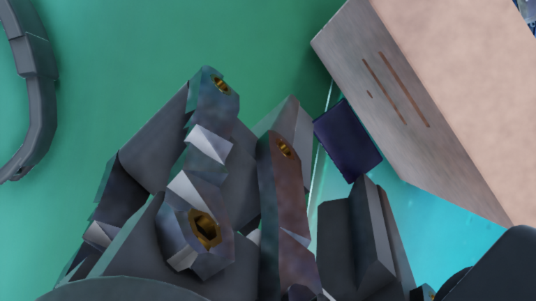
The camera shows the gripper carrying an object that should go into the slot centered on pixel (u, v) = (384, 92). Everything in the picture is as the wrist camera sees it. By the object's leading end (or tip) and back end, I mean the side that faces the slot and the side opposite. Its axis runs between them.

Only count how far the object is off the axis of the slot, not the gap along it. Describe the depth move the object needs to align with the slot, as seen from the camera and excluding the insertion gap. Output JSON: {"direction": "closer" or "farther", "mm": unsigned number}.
{"direction": "farther", "mm": 8.1}
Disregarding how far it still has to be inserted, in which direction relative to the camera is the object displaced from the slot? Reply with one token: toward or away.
toward
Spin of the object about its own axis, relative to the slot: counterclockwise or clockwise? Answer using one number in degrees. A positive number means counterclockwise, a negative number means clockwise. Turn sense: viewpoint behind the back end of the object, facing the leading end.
-15
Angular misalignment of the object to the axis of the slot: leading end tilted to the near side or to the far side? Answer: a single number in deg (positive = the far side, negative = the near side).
0
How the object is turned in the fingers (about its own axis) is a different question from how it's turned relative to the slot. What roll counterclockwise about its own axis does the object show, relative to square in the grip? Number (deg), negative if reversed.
-8
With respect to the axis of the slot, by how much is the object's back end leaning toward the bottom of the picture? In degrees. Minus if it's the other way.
2
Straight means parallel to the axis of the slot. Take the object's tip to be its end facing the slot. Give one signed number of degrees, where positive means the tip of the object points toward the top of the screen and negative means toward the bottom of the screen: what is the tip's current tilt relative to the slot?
2
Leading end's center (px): (364, 129)
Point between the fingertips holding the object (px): (315, 166)
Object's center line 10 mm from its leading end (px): (341, 146)
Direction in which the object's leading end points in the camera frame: [0.81, -0.59, -0.01]
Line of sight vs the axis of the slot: 76°
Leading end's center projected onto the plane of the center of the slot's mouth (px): (400, 104)
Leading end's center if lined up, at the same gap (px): (350, 115)
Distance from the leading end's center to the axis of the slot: 10.6 mm
